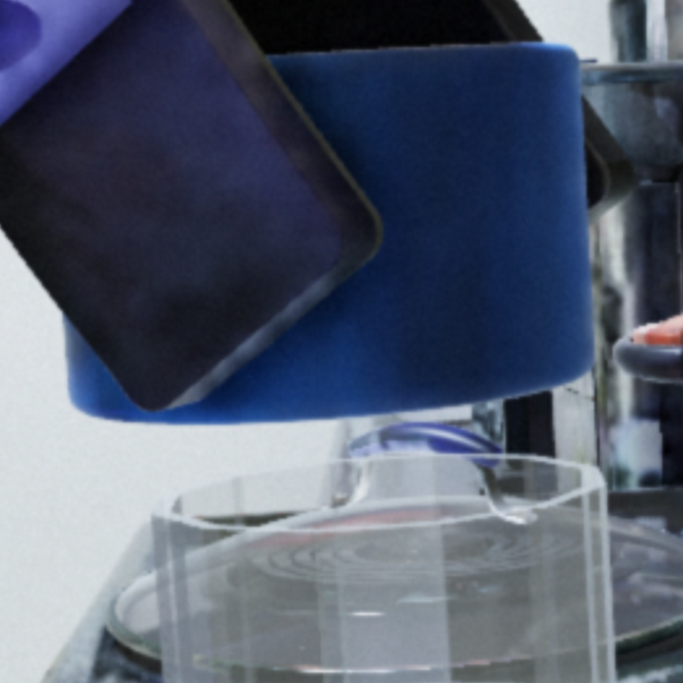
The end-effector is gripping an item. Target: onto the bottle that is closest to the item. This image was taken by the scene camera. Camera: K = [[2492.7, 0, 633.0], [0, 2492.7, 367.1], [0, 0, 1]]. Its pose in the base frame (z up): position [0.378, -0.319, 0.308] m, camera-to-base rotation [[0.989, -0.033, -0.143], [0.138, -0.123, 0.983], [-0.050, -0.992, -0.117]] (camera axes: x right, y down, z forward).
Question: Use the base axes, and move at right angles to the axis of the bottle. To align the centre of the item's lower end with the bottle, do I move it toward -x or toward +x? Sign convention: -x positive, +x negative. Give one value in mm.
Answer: -3.7
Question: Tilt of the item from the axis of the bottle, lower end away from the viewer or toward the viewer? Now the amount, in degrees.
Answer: toward, 0.6 degrees
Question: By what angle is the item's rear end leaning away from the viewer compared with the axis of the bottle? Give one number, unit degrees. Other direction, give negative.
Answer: +0.6
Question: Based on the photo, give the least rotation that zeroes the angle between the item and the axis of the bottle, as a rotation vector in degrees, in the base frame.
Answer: [1, 0, 0]
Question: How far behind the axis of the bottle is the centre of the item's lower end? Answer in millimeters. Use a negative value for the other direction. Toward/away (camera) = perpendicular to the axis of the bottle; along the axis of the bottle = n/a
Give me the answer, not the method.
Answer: +3.1
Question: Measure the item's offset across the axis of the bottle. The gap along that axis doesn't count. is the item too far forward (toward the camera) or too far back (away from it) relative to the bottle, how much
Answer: too far back, 3.1 mm
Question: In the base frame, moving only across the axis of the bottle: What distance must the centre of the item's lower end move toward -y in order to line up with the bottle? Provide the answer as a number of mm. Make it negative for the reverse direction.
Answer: +2.2
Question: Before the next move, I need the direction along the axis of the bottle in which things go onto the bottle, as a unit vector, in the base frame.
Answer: [0.00, 0.00, -1.00]
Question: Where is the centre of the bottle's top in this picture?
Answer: [380, 489]
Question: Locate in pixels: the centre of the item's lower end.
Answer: [335, 392]
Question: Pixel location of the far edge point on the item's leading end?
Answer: [336, 366]
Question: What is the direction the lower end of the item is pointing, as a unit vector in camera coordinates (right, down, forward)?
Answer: [0.05, 0.99, 0.11]
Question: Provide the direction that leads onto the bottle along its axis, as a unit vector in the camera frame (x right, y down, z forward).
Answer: [0.05, 0.99, 0.12]
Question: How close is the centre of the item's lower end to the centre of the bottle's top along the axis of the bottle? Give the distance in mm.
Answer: 7.6 mm
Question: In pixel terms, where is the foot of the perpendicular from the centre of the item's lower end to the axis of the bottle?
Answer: [374, 394]
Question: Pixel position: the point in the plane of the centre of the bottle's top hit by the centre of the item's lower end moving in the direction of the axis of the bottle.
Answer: [341, 486]
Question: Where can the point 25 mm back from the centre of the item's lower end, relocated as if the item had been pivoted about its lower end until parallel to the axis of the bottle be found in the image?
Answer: [315, 78]
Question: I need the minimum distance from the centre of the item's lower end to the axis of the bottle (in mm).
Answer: 4.3 mm
